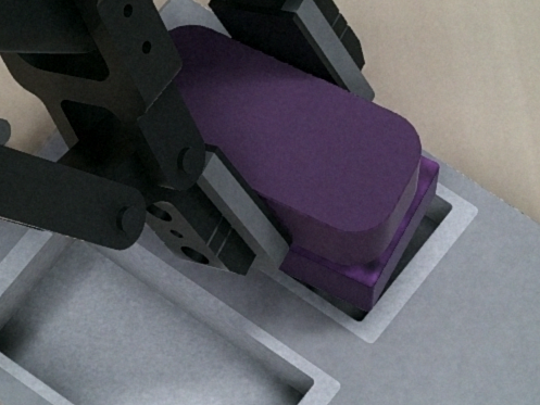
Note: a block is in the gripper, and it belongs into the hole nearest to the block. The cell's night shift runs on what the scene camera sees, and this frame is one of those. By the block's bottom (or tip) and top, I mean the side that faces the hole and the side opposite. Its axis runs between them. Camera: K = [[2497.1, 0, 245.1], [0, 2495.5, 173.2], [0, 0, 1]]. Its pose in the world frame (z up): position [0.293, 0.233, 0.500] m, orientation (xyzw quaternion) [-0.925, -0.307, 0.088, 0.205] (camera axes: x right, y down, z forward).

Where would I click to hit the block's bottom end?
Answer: (271, 190)

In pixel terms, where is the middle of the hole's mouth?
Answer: (284, 182)

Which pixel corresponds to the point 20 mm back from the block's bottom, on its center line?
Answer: (271, 151)

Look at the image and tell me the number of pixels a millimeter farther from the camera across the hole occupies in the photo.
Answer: 4.2

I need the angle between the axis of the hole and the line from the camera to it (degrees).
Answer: 26

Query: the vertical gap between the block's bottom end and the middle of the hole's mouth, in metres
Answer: 0.0026

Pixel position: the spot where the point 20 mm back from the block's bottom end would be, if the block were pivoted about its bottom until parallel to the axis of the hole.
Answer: (269, 149)

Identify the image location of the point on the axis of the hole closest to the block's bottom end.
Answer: (284, 177)

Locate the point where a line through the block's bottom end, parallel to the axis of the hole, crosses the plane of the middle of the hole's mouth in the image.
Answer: (272, 195)

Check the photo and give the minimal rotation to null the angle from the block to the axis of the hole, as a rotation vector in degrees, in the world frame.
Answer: [0, -2, 0]

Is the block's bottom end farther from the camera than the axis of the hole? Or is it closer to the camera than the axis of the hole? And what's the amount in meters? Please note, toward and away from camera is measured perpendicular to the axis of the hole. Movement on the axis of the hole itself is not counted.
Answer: 0.0029 m closer

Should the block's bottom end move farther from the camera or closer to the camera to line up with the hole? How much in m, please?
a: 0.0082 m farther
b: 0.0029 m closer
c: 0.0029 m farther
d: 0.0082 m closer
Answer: c

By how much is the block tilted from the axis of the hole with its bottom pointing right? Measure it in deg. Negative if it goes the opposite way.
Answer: -2

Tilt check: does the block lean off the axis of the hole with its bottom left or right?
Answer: Left

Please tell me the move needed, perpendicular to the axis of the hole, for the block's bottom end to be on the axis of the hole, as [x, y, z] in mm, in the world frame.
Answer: [0.3, 4.0, 0.0]

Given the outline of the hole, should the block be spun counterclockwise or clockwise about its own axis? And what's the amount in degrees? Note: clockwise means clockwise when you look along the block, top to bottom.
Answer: 10° clockwise

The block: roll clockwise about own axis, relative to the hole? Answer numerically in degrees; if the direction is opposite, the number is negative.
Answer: -10

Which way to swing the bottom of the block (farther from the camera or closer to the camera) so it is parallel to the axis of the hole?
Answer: Closer

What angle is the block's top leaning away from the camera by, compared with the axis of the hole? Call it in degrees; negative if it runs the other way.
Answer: -2

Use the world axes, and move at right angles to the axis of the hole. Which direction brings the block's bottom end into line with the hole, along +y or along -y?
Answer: +y
